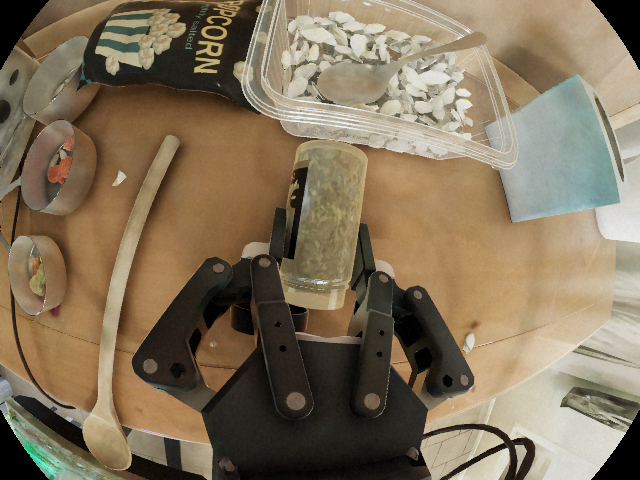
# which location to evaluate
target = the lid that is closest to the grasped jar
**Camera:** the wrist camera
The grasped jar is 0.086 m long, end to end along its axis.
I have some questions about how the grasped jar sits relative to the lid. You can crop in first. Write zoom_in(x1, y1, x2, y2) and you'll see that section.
zoom_in(190, 80, 430, 320)
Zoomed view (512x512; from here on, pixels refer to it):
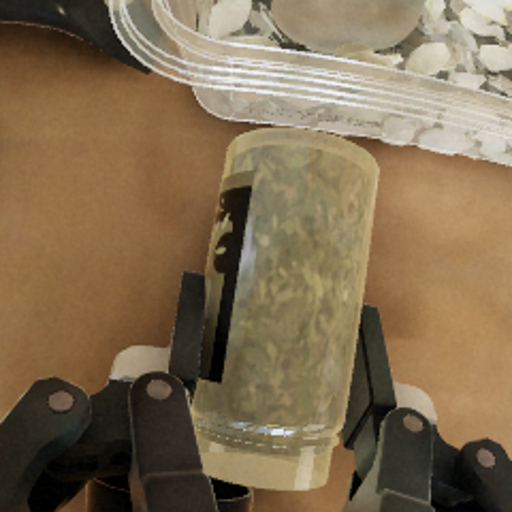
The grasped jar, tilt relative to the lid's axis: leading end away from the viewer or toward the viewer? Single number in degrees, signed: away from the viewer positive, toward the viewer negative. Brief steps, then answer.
If it were straight, the grasped jar would be seen about 81° from end-on
It's seen about 77° from end-on
Its tail end leans 81 - 77 = 4° toward the viewer, so its leading end points away from the viewer
So: 4
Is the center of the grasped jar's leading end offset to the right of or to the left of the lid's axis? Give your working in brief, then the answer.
Leading end at [256, 469], lid at [170, 480]
Gap along the axis ≈ 5.9 mm
Pushed straight in, it lands at [254, 490]
Its miss has a component of 84.2 px to the right
Scale that way ≈ 3.75 px/mm
Offset = 84.2 / 3.75 = 22.5 mm
So: right
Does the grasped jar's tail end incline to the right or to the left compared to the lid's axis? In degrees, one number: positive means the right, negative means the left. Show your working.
Leading end at [256, 469]
50 mm back along its center line: [284, 283]
If it were straight, that would be at [278, 284]
The difference has a component of 4.4 px to the right
At about 3.73 px/mm, that's 4.4 / 3.73 = 1.2 mm
Its tail end leans asin(1.2 / 50) = 1° that way, so its leading end points to the left
So: 1
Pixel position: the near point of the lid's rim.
[161, 497]
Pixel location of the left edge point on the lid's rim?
[94, 469]
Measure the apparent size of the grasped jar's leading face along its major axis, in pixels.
142 px
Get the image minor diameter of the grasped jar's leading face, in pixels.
32 px
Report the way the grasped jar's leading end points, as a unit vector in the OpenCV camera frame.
[-0.15, 0.99, -0.02]
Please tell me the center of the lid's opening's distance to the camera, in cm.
14.4 cm
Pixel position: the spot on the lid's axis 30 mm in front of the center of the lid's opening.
[183, 369]
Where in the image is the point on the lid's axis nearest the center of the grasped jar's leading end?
[173, 459]
